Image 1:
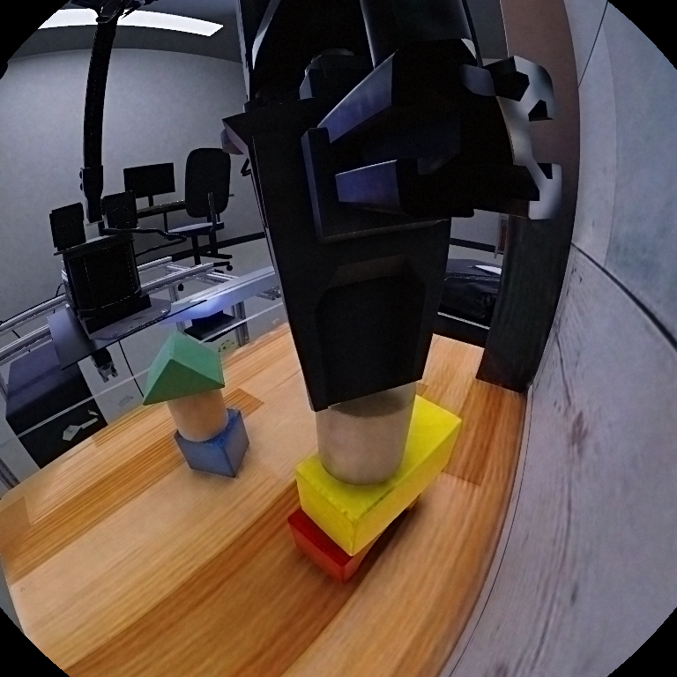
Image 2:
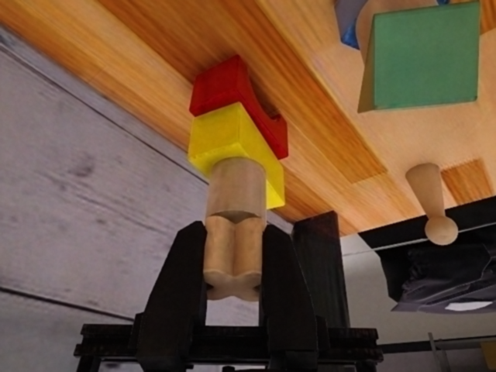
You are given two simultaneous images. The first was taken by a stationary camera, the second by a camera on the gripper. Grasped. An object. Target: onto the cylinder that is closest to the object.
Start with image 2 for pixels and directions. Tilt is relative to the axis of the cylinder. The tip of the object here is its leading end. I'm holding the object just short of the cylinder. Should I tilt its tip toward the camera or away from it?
Toward the camera.
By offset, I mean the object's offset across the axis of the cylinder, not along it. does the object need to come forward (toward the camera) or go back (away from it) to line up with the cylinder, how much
back, 3.1 mm
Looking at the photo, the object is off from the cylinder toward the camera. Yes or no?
Yes
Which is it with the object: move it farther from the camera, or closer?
Move it farther from the camera, 3.1 mm.
